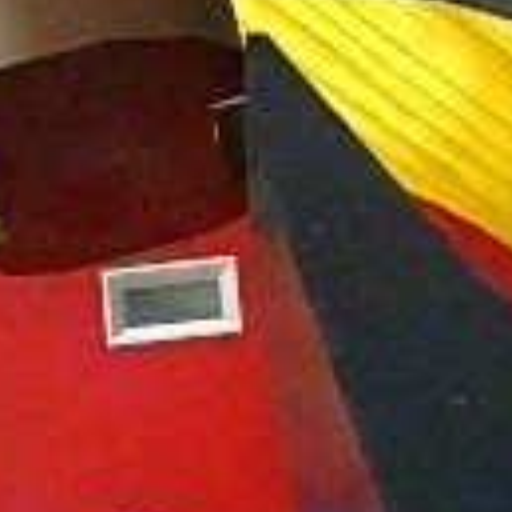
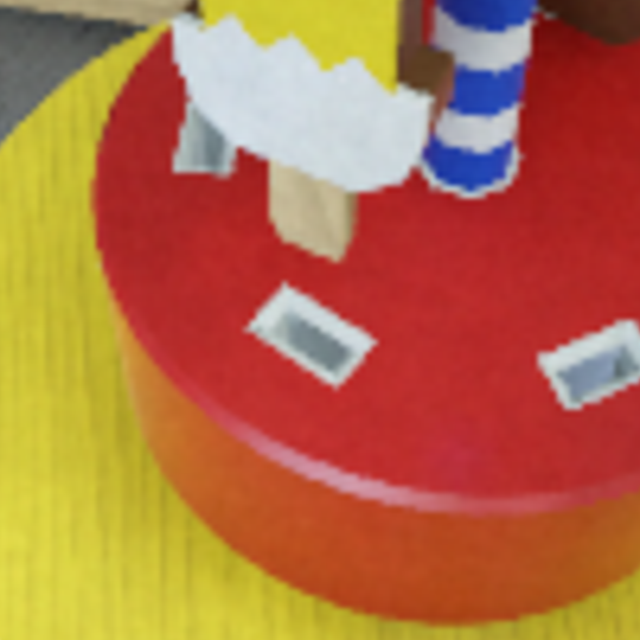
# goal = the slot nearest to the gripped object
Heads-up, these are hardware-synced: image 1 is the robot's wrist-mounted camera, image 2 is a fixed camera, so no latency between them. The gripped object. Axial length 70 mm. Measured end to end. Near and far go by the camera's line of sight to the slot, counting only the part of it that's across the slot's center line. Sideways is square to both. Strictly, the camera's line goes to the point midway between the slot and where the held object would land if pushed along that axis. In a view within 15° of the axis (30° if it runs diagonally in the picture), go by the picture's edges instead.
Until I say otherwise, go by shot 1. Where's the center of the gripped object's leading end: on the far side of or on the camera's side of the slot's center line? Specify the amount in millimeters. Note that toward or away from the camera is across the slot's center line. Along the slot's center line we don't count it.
0.4 mm to the far side
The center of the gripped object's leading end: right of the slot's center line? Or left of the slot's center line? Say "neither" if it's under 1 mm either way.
neither
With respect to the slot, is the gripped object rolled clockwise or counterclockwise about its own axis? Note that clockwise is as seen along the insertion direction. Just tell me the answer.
counterclockwise
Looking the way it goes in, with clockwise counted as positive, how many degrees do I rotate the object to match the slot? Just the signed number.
+9.2
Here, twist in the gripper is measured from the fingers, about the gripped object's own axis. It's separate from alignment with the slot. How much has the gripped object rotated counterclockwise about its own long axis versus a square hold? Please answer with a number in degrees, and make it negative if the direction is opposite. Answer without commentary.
11.1
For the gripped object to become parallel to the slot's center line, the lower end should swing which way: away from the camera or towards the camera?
towards
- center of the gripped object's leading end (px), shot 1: [148, 253]
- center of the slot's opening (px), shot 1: [171, 300]
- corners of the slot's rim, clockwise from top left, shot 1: [112, 279], [225, 266], [230, 321], [116, 334]
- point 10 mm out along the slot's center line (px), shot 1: [159, 276]
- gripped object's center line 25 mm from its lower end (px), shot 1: [115, 184]
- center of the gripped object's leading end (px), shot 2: [311, 246]
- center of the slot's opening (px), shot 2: [311, 334]
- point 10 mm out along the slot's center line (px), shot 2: [311, 285]
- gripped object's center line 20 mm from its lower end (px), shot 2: [312, 115]
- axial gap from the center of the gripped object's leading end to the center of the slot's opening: 17.6 mm
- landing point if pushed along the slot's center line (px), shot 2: [310, 336]
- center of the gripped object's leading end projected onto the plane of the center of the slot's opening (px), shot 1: [169, 297]
